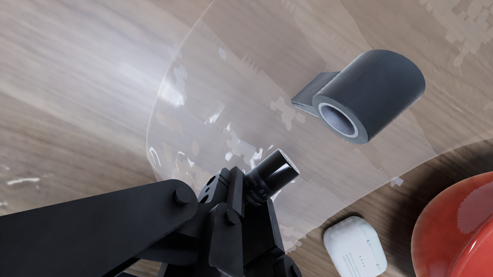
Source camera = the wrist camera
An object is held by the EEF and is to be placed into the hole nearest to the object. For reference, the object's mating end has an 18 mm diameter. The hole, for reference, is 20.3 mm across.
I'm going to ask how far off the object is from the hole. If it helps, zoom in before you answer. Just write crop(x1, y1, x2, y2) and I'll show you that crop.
crop(200, 77, 400, 277)
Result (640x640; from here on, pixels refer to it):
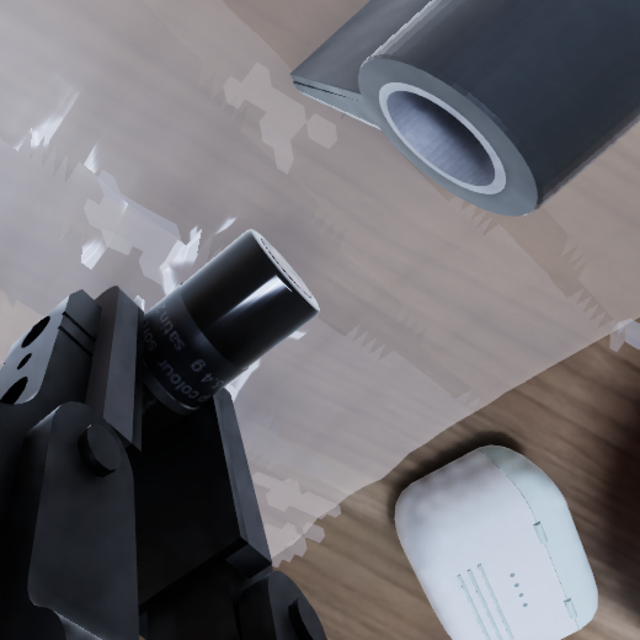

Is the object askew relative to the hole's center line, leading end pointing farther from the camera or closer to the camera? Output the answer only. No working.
Closer

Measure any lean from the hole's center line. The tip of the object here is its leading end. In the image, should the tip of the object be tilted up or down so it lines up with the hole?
up

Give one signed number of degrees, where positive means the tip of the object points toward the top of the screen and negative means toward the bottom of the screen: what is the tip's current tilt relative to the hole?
-3

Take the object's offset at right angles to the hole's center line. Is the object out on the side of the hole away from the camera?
Yes

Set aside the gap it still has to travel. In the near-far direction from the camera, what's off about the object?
It's too far from the camera.

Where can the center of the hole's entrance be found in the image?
(437, 139)

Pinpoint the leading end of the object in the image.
(286, 267)

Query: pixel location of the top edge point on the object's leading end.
(252, 226)

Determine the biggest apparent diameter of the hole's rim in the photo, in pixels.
135 px

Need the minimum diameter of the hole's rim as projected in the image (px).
51 px

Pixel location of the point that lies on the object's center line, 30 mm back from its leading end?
(157, 369)

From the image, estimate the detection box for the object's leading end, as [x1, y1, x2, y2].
[251, 226, 323, 310]

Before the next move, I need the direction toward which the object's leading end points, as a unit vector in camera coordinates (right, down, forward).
[0.73, -0.65, -0.20]

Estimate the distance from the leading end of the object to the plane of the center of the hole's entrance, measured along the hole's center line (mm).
31.0 mm

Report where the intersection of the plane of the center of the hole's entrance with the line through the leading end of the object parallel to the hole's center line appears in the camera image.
(428, 143)

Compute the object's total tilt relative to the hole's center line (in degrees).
8°
